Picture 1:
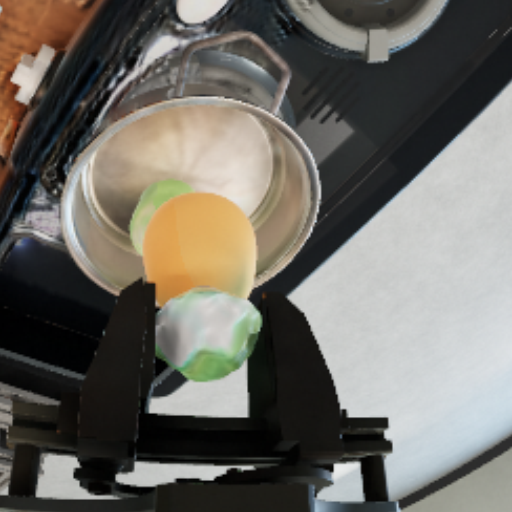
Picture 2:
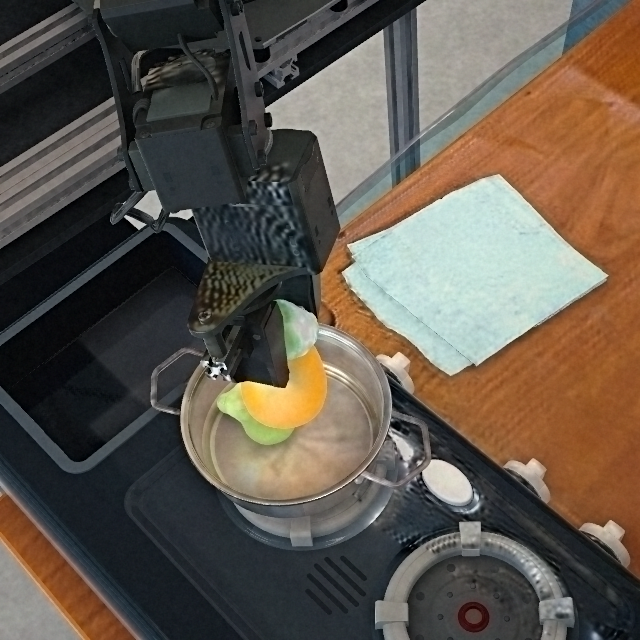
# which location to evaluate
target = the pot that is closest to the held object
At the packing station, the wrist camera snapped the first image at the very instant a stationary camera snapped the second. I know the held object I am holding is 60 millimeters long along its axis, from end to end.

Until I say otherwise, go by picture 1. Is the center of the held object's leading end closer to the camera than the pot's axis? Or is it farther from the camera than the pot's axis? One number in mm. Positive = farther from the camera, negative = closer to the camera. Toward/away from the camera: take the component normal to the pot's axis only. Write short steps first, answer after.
Picture 1: leading end at (198, 233), pot at (194, 219)
Picture 2: leading end at (284, 397), pot at (284, 407)
Let g be the gap along the axis, d the offset away from picture 1's camera, and s the offset to the right in picture 1
s ≈ 0.3 mm
In picture 1 it looks 5.1 mm out along the axis: 0.63 g + 0.78 d = 5.1
In picture 2 it looks 0.9 mm across the axis (right is positive): -0.98 d - 0.18 s = 0.9
Solving: g = 9.3 mm, d = -1.0 mm
Answer: -1.0
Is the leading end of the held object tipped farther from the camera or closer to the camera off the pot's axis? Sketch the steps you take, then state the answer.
If it were straight, the held object would be seen about 41° from end-on
It's seen about 36° from end-on
Its back end leans 41 - 36 = 5° closer to the camera, so its leading end points farther from the camera
Answer: Farther
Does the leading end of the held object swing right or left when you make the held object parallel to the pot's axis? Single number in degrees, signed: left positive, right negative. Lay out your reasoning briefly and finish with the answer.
Leading end at (198, 233)
50 mm back along its center line: (205, 339)
If it were straight, that would be at (224, 344)
The difference has a component of 17.6 px left
At about 3.53 px/mm, that's 17.6 / 3.53 = 5.0 mm
Its back end leans asin(5.0 / 50) = 6° that way, so its leading end points right
Answer: 6
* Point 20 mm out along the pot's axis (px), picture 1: (202, 255)
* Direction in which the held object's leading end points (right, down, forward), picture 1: [-0.02, -0.65, 0.76]
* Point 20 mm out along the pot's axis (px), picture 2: (279, 385)
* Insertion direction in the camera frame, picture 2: [0.09, 0.57, 0.81]
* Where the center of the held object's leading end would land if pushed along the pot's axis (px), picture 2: (287, 408)
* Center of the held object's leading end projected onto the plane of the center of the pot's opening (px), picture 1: (194, 217)
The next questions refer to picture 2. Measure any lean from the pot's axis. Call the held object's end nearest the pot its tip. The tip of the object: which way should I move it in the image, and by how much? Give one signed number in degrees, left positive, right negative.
-6°
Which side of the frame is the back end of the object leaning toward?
Right
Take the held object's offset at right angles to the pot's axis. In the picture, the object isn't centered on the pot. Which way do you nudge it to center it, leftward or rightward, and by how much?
Leftward, 0.9 mm
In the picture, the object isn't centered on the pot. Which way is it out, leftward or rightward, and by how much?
Rightward, 0.9 mm
